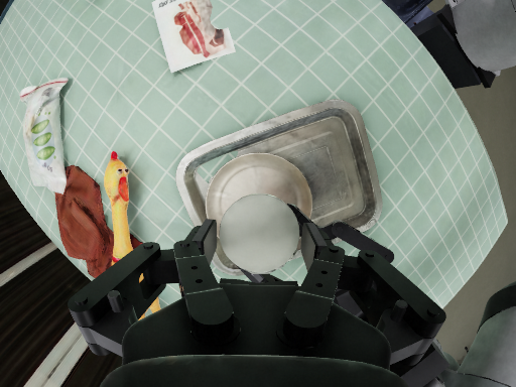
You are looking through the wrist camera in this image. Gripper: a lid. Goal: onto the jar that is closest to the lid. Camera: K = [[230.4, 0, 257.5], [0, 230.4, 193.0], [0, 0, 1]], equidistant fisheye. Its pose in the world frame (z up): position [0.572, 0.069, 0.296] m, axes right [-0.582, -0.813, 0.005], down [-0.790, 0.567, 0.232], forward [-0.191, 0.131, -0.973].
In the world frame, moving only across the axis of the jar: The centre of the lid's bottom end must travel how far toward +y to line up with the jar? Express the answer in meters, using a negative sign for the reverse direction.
0.0095
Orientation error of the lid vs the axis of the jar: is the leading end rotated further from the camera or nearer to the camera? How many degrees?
Further, 11 degrees
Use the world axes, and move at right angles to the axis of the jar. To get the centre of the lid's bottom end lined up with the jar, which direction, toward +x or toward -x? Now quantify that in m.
-x, 0.0122 m
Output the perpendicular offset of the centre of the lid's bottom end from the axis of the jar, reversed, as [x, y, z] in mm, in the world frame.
[-12.2, 9.5, 0.0]
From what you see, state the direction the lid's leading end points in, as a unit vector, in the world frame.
[-0.16, 0.09, -0.98]
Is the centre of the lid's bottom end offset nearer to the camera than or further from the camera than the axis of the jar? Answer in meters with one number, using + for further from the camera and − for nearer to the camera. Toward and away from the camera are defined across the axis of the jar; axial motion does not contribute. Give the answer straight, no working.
-0.0154
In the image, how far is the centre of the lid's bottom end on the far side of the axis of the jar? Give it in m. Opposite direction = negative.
-0.0154
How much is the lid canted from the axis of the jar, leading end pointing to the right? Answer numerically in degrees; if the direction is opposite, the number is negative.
1
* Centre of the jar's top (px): (260, 247)
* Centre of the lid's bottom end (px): (261, 232)
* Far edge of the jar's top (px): (261, 272)
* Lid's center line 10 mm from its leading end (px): (261, 236)
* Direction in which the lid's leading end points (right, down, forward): [0.01, -0.05, 1.00]
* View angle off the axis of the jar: 27 degrees
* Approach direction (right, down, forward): [0.00, -0.23, 0.97]
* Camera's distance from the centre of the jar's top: 17.5 cm
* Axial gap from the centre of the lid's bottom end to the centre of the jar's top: 0.0074 m
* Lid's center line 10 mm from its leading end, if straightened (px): (262, 238)
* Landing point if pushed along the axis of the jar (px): (261, 228)
